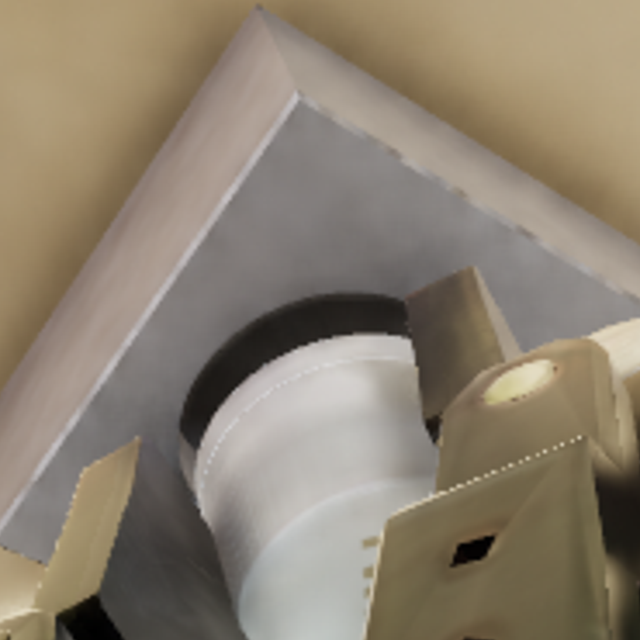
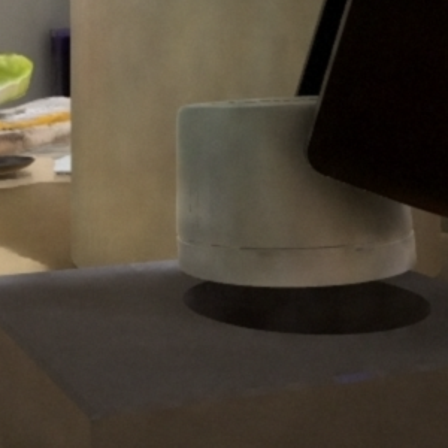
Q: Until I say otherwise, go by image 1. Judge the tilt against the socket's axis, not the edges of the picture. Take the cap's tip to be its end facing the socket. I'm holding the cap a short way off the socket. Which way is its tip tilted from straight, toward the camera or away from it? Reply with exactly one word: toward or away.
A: toward
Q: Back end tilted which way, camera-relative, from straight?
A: Away from the camera.
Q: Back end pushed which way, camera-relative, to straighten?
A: Toward the camera.
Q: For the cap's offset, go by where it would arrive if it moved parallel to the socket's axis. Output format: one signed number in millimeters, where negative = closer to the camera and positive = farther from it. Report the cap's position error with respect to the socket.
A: 1.1
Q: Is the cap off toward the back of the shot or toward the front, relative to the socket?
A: Toward the back
